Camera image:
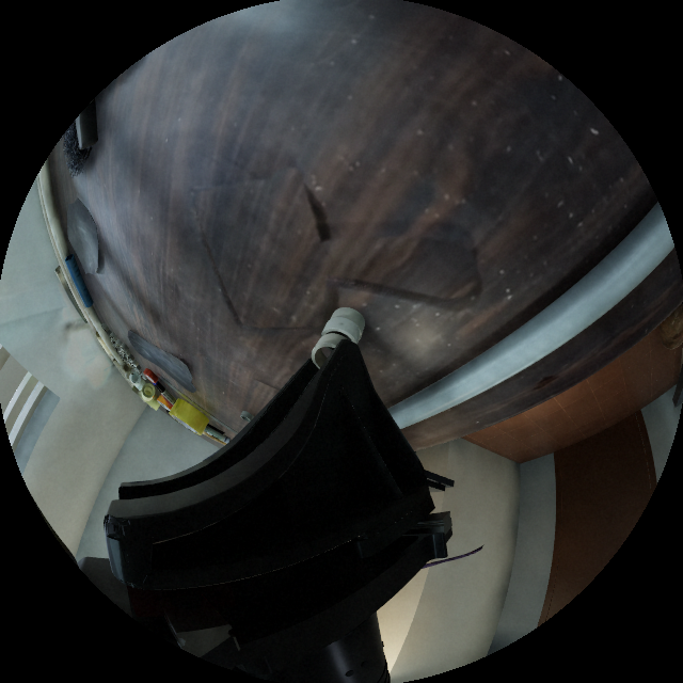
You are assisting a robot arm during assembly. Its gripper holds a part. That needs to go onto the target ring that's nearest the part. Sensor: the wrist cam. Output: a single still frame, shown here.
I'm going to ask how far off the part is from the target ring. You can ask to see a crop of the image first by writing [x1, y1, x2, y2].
[260, 290, 370, 400]
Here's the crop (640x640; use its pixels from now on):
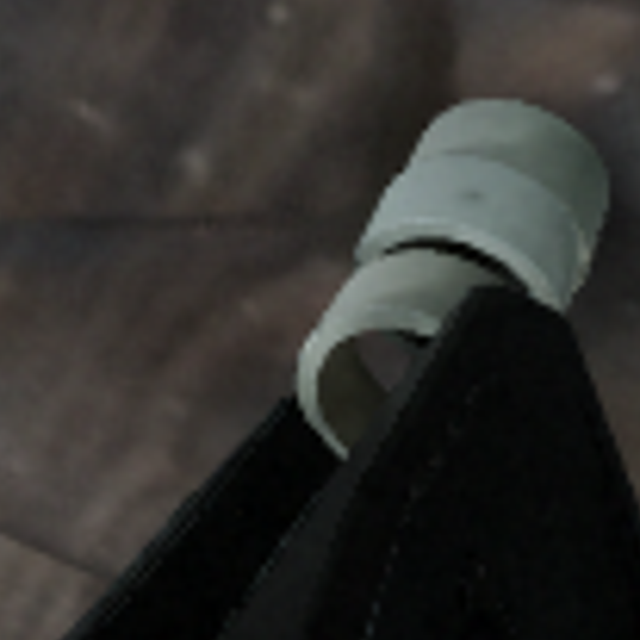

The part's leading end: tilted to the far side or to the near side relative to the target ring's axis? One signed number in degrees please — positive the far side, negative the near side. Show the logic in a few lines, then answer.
Leading end at (438, 344)
10 mm back along its center line: (406, 405)
If it were straight, that would be at (406, 423)
The difference has a component of 14.3 px to the near side
At about 6.41 px/mm, that's 14.3 / 6.41 = 2.2 mm
Its tail end leans asin(2.2 / 10) = 13° that way, so its leading end points to the far side
=> +13

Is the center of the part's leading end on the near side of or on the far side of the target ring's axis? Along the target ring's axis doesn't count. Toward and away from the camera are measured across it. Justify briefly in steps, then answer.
Leading end at (438, 344), target ring at (453, 303)
Gap along the axis ≈ 3.8 mm
Pushed straight on, it lands at (449, 316)
Its miss has a component of 13.9 px to the far side
Scale that way ≈ 6.67 px/mm
Offset = 13.9 / 6.67 = 2.1 mm
=> Far side
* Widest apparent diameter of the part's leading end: 220 px
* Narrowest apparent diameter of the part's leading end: 172 px
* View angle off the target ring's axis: 49°
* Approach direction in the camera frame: [0.28, -0.70, 0.66]
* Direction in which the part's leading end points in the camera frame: [0.27, -0.52, 0.81]
